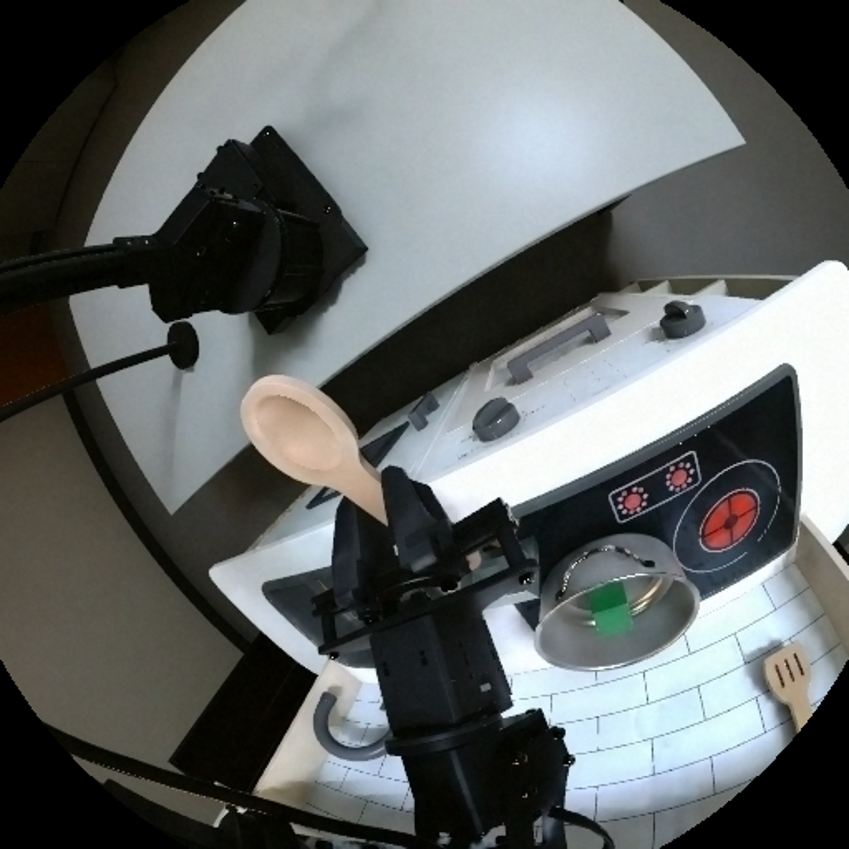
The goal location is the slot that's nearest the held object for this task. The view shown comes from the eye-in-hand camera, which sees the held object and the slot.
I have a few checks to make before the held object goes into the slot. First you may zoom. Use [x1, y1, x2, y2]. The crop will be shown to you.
[390, 480, 560, 650]
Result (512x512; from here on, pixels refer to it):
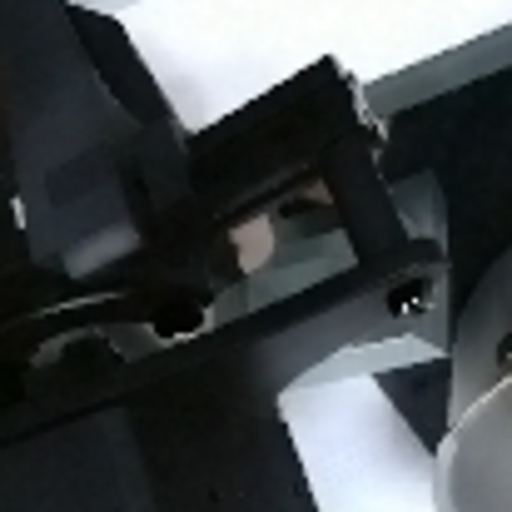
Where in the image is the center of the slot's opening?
[291, 286]
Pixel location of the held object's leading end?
[246, 256]
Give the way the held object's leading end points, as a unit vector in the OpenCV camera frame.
[0.60, 0.63, 0.49]
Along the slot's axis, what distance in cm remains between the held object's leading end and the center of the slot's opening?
1.3 cm
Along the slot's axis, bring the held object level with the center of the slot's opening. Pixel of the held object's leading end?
[277, 274]
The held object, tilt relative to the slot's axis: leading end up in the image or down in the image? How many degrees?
down, 2.8°
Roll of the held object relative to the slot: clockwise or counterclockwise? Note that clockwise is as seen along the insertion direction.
counterclockwise
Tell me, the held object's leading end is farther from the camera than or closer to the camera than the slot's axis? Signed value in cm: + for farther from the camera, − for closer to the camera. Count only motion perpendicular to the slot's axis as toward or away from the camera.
0.5
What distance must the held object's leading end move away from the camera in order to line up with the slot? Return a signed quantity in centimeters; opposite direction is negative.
-0.5
